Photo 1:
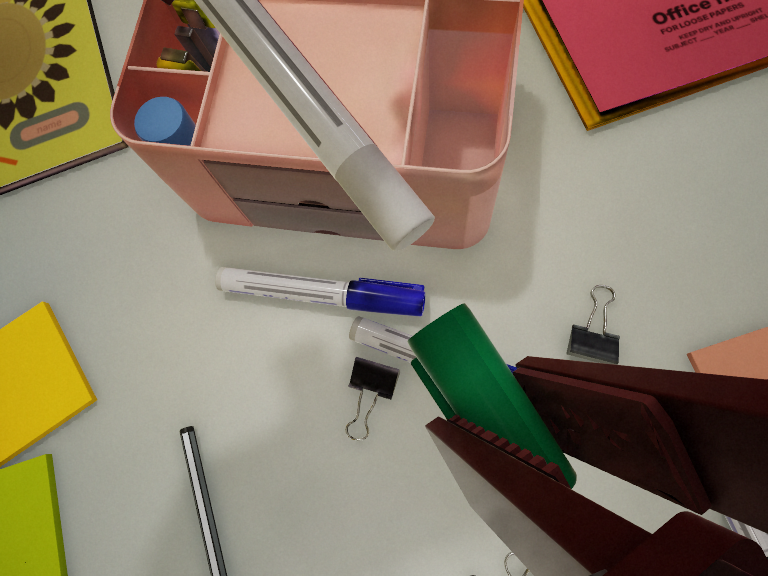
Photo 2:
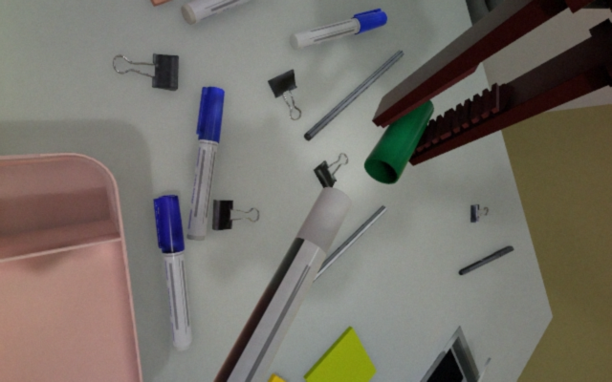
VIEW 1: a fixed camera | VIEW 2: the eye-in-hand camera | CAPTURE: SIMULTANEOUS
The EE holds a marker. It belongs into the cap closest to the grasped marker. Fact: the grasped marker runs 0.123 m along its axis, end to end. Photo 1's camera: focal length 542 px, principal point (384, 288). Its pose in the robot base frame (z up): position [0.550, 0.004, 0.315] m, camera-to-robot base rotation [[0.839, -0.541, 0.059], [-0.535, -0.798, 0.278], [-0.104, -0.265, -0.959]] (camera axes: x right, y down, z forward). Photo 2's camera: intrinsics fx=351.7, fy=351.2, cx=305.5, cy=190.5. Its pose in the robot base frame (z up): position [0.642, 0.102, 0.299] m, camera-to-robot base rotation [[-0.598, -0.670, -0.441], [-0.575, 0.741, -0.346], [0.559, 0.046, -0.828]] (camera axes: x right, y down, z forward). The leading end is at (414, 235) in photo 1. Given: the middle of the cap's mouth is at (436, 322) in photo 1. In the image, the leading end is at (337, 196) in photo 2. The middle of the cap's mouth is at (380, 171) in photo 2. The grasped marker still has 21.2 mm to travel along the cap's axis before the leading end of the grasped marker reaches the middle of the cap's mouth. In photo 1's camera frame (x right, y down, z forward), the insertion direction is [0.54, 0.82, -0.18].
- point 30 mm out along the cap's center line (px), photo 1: (365, 218)
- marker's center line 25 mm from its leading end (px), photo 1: (354, 160)
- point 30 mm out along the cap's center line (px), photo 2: (347, 227)
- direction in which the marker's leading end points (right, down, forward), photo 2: [0.46, -0.79, 0.40]
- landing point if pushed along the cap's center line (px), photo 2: (361, 159)
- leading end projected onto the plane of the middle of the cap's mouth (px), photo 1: (463, 306)

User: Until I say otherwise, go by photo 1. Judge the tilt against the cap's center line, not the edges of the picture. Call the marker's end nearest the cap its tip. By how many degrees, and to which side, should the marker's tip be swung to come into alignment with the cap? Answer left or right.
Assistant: 4 degrees, left

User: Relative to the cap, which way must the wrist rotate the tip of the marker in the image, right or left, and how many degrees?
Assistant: Left, 4 degrees

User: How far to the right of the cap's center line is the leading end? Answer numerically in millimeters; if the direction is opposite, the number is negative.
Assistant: +7.4

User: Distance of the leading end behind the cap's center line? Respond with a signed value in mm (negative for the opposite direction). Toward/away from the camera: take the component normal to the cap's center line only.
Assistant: +6.5

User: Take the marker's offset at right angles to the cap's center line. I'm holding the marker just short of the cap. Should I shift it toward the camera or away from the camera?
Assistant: I should shift it toward the camera.

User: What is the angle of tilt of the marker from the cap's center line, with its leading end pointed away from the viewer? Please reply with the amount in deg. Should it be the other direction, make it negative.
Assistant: +1

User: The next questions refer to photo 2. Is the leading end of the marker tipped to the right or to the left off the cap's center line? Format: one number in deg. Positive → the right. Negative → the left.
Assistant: -4
